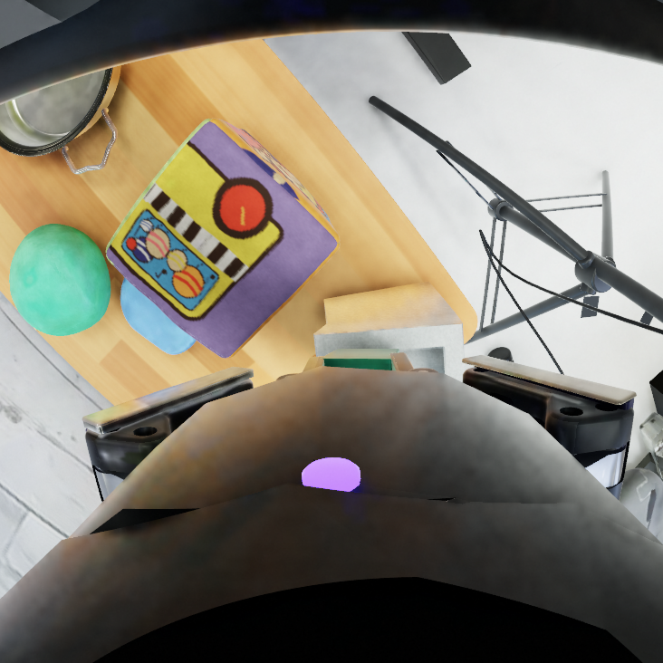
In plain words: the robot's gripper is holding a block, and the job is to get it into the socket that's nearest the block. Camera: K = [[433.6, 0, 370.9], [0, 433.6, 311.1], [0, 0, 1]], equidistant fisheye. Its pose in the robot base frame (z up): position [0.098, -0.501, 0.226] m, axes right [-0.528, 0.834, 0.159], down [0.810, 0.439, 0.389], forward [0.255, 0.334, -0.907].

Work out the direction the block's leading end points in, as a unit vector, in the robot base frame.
[0.11, 0.44, -0.89]

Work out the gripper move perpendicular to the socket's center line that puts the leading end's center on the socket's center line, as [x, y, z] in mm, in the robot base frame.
[-10.6, 17.8, 5.7]

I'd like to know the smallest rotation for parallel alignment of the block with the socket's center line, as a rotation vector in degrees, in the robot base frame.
[-5, 1, 0]

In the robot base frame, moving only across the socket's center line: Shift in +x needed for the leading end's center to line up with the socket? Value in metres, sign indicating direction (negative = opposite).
-0.011

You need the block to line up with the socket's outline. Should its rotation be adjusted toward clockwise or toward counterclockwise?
It should be adjusted toward counterclockwise.

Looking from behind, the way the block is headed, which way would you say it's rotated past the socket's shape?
Clockwise.

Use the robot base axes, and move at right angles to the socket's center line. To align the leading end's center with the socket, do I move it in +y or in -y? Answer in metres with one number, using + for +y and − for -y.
+0.018

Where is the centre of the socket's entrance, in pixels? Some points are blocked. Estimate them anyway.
(414, 379)

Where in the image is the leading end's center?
(368, 378)

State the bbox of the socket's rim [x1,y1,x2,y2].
[379, 346, 448, 411]

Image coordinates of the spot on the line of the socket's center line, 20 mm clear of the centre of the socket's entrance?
(414, 392)

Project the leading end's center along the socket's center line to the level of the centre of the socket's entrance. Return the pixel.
(369, 376)
